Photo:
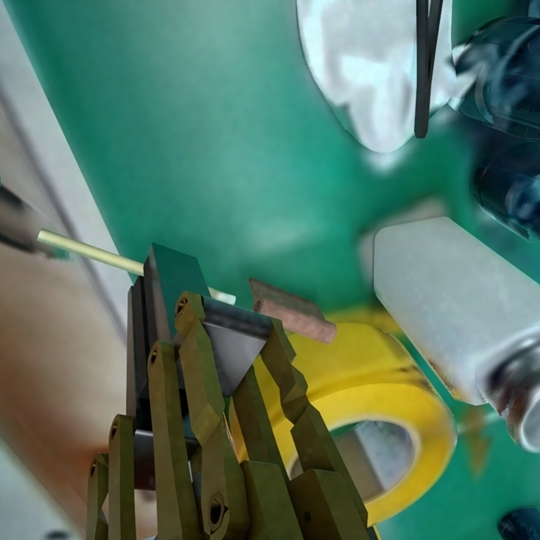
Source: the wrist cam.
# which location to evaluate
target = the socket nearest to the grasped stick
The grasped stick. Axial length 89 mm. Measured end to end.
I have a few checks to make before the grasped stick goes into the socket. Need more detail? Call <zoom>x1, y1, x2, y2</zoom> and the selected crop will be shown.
<zoom>190, 260, 290, 360</zoom>
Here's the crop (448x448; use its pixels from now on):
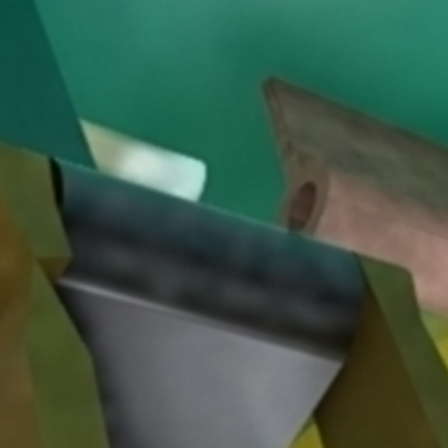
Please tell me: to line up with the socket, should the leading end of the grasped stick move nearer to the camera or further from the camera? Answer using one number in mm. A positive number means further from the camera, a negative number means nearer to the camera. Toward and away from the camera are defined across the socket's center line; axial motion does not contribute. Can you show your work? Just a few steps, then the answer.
Leading end at (193, 185), socket at (302, 207)
Gap along the axis ≈ 14.1 mm
Pushed straight in, it lands at (305, 227)
Its miss has a component of 10.0 px nearer to the camera
Scale that way ≈ 3.71 px/mm
Offset = 10.0 / 3.71 = 2.7 mm
Answer: 2.7
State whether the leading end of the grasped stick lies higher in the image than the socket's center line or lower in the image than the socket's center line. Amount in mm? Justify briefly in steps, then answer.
Leading end at (193, 185), socket at (302, 207)
Gap along the axis ≈ 14.1 mm
Pushed straight in, it lands at (305, 227)
Its miss has a component of 17.3 px toward the bottom of the picture
Scale that way ≈ 9.06 px/mm
Offset = 17.3 / 9.06 = 1.9 mm
Answer: 1.9 mm lower
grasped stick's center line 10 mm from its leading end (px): (110, 156)
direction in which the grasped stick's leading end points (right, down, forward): [0.85, 0.33, 0.41]
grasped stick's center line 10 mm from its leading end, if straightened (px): (110, 155)
